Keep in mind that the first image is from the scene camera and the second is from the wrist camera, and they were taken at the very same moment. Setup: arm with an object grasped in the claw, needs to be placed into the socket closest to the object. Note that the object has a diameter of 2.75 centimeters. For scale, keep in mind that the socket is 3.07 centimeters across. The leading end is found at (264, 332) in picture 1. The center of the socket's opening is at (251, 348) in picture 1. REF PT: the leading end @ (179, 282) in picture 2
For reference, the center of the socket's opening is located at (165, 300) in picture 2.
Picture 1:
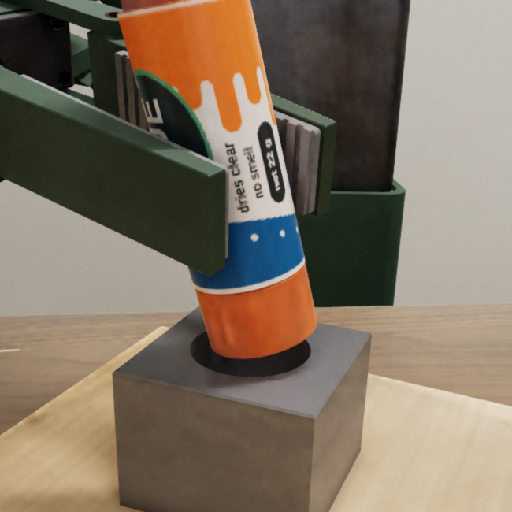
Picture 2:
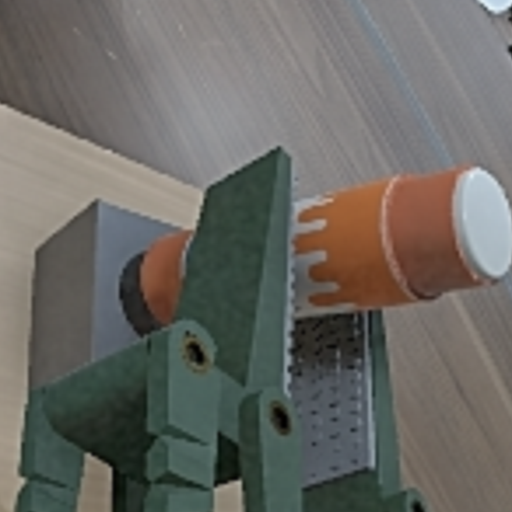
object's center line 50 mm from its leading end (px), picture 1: (215, 134)
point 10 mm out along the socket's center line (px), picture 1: (251, 312)
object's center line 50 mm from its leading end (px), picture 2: (319, 256)
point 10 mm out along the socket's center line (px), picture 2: (186, 288)
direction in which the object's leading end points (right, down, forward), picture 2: [-0.74, 0.21, 0.64]
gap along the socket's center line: 6 mm
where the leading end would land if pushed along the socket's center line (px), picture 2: (167, 289)
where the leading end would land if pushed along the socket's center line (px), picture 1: (263, 352)
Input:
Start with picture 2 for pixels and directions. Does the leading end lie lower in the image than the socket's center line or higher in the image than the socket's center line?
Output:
higher
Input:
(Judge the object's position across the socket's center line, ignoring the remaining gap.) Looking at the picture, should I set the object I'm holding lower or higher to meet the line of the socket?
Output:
lower
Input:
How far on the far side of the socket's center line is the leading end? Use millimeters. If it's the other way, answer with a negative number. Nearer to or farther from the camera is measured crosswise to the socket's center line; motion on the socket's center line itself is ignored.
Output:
3
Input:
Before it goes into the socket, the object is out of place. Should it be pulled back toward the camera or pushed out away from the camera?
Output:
Pulled back
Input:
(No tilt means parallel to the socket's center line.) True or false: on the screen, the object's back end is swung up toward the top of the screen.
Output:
False
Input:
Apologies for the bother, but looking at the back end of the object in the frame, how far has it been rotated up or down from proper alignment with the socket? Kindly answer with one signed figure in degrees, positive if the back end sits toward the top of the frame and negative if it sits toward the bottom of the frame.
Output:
-14°
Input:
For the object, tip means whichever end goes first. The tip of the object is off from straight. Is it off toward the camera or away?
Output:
away
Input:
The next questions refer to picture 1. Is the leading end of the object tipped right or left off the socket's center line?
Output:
right
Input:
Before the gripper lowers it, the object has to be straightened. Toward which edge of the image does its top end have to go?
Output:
Right
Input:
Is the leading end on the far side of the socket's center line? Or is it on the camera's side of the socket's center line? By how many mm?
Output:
camera's side, 2 mm
